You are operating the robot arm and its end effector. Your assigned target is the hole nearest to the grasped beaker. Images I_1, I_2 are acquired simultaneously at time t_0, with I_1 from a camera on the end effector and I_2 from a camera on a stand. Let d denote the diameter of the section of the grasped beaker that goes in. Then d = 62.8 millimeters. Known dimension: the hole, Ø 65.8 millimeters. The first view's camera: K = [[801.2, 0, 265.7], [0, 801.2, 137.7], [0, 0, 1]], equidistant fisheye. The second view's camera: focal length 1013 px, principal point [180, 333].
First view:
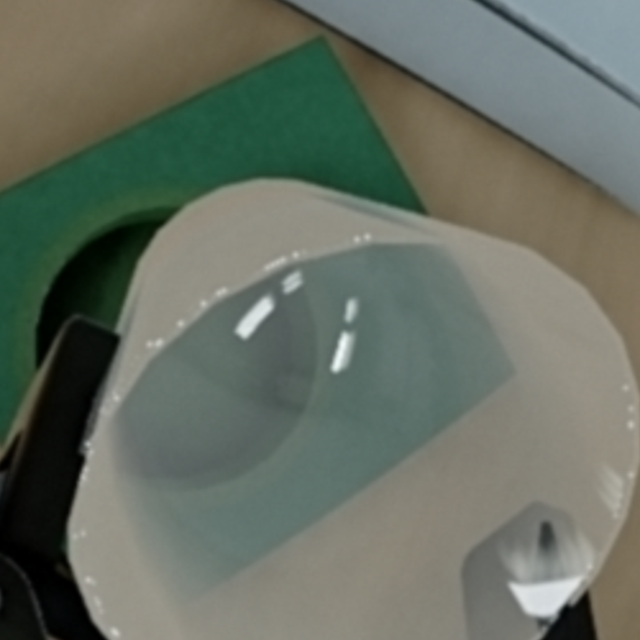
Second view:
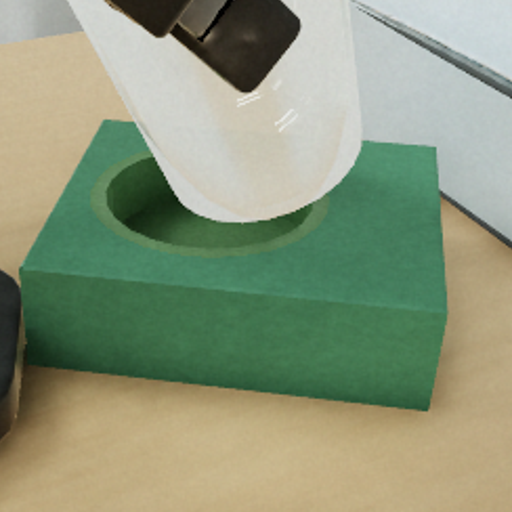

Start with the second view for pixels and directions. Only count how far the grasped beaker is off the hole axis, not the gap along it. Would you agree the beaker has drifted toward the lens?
Yes

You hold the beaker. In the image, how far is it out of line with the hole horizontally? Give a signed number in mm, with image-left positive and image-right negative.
-16.3 mm

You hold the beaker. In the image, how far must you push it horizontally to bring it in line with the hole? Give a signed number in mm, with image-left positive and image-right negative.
+16.3 mm

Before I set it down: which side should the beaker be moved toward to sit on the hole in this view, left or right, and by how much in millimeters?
Left, 16.3 millimeters

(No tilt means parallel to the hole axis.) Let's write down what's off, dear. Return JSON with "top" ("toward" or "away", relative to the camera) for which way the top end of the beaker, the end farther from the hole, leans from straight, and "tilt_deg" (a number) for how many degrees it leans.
{"top": "toward", "tilt_deg": 14}

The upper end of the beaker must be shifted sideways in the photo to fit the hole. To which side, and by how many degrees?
Right, 17°

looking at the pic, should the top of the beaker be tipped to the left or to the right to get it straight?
right
